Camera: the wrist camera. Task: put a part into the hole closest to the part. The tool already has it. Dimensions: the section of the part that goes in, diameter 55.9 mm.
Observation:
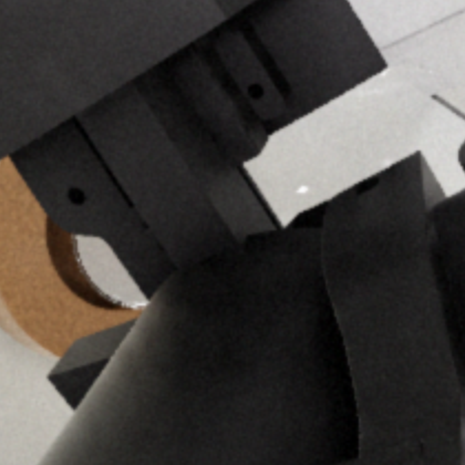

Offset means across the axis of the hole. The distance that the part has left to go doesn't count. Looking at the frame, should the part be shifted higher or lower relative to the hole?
Higher

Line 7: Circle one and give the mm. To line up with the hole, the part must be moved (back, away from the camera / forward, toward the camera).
Forward, toward the camera, 7.3 mm

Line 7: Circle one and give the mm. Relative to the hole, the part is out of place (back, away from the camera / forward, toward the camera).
Back, away from the camera, 7.3 mm
